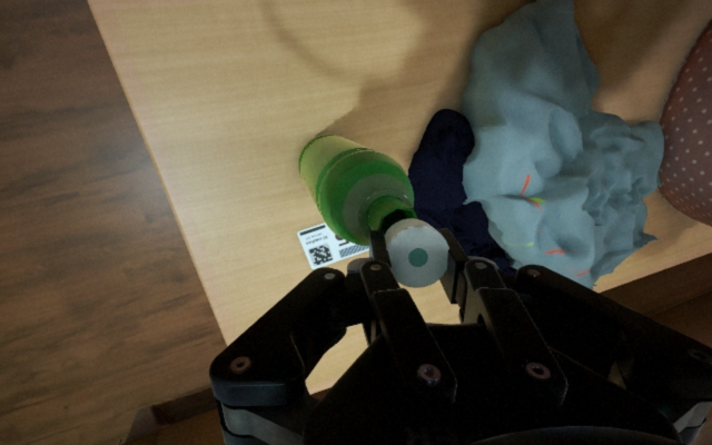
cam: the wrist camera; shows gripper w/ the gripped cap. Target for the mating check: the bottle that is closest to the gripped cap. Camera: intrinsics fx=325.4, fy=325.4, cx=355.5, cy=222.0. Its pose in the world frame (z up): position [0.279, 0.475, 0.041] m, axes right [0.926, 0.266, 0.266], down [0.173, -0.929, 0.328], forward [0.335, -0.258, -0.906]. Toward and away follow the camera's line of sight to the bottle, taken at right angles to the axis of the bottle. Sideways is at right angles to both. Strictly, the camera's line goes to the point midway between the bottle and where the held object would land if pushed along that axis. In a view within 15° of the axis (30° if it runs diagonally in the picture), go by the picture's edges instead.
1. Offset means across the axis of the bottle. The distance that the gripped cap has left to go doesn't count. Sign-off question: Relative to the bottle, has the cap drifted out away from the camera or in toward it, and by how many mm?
Out away from the camera, 8.4 mm

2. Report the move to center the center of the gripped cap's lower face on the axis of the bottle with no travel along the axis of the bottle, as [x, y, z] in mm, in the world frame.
[-5.8, 6.8, 0.0]

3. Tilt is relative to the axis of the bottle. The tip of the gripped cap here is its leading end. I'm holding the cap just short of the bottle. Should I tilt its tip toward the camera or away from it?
Toward the camera.

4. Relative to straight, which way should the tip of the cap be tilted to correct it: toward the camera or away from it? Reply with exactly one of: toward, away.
toward

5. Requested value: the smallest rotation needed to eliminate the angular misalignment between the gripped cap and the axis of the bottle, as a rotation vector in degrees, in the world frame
[5, 16, 0]

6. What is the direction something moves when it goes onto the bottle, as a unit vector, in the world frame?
[0.00, 0.00, -1.00]

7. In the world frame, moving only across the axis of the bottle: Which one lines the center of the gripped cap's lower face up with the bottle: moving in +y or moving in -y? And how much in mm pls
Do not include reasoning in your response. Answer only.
+y, 6.8 mm
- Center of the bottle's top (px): (398, 227)
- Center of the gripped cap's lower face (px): (410, 246)
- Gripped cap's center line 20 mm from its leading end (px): (417, 257)
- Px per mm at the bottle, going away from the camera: 1.6
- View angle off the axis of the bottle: 31 degrees
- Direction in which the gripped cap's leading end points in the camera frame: [-0.02, -0.18, 0.98]
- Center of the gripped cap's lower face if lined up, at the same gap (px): (404, 232)
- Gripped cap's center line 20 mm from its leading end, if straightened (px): (428, 263)
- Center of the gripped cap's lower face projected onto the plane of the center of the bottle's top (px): (404, 241)
